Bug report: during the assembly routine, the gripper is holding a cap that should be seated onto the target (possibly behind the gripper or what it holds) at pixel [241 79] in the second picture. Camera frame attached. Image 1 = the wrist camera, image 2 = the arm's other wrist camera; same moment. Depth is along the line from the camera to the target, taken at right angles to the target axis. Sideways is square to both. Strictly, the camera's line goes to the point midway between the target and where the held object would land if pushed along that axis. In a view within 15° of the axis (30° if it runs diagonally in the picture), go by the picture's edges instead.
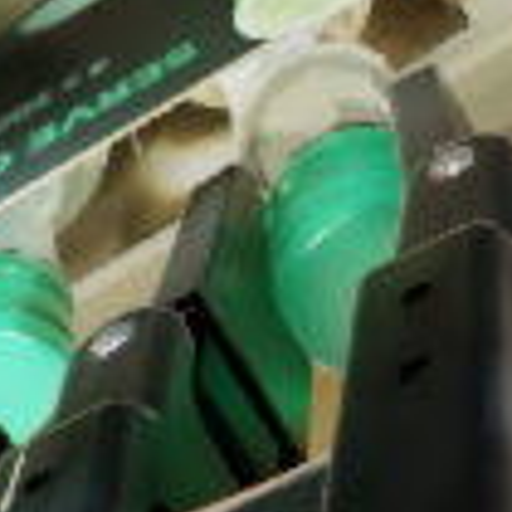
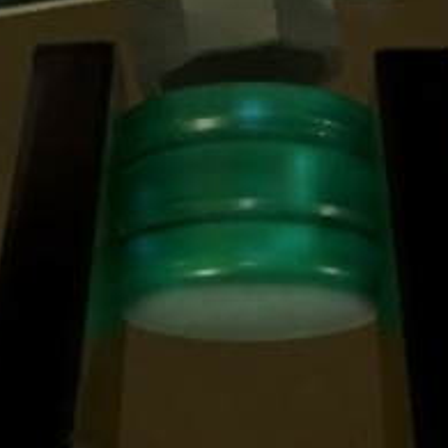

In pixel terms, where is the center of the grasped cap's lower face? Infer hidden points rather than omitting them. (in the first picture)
(361, 210)
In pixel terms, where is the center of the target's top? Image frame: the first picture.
(350, 185)
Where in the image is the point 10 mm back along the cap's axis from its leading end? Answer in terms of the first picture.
(371, 259)
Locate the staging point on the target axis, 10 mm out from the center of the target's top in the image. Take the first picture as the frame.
(373, 230)
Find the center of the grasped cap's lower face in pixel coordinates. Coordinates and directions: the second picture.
(246, 132)
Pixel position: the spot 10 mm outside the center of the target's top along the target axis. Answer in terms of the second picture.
(257, 181)
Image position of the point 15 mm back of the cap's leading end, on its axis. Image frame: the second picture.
(246, 290)
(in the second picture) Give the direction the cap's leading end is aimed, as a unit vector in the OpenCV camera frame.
[0.02, -0.91, 0.41]
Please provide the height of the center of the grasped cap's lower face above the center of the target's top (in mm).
5.1 mm
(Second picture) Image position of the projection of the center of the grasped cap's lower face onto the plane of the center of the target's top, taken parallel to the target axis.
(238, 81)
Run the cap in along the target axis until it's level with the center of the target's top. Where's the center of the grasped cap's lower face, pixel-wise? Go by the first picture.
(350, 188)
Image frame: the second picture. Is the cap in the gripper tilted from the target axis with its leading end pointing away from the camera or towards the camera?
away
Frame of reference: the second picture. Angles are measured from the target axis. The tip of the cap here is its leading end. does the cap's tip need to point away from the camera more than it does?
no
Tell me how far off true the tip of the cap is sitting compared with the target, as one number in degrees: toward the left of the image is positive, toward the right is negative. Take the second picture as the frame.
-8.6°
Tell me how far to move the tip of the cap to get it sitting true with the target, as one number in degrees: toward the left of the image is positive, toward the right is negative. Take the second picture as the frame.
8.6°
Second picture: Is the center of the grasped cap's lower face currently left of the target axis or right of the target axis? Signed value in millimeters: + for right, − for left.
-0.3
